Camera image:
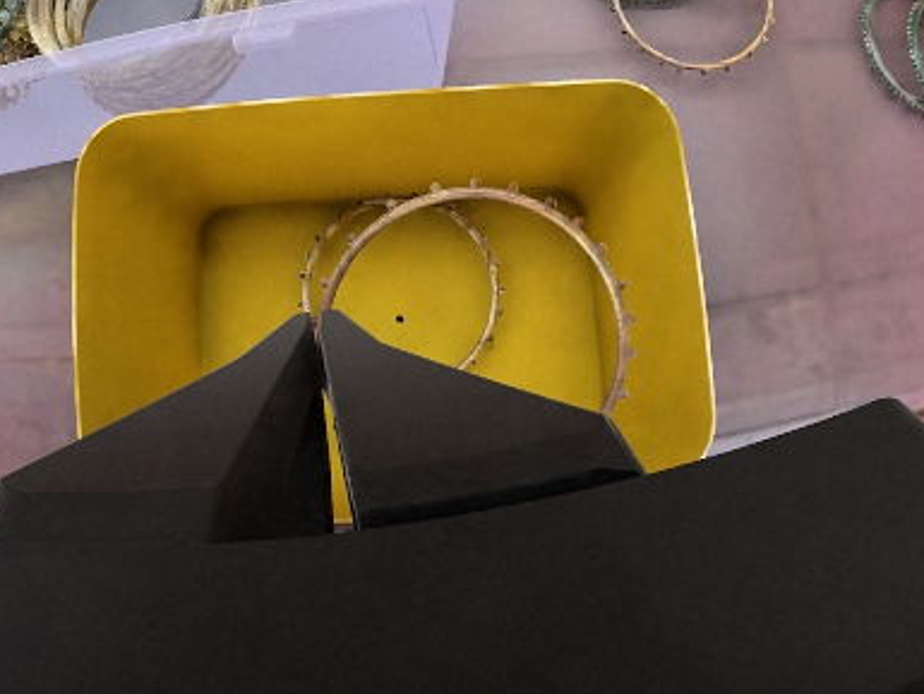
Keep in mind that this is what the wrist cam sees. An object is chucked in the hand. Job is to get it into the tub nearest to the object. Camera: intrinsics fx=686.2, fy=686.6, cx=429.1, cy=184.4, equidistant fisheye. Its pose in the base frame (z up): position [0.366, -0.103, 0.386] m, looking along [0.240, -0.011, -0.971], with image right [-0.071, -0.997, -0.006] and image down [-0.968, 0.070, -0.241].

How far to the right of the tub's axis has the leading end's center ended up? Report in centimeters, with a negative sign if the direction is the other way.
+1.73

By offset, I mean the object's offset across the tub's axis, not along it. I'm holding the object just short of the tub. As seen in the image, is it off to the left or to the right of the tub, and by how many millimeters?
To the right, 17.3 mm

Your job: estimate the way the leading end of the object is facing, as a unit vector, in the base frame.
[0.10, -0.07, -0.99]

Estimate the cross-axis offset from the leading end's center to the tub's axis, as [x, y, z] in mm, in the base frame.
[9.3, 16.7, 0.0]

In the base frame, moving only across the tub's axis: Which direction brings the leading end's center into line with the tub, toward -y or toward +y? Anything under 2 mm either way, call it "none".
+y

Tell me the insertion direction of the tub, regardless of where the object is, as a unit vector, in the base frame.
[0.00, 0.00, -1.00]

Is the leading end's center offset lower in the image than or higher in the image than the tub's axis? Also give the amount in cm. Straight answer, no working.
Lower, 0.81 cm

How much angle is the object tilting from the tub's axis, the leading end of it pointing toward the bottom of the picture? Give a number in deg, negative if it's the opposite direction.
-6

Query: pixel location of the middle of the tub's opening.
[377, 301]

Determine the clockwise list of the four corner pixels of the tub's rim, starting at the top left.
[85, 125], [665, 81], [712, 474], [88, 507]

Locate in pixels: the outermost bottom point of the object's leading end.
[472, 501]

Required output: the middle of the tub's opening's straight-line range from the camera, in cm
12.9 cm

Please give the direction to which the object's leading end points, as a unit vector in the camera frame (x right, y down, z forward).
[0.07, 0.14, 0.99]

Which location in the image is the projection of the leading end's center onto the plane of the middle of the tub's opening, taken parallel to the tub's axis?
[470, 344]
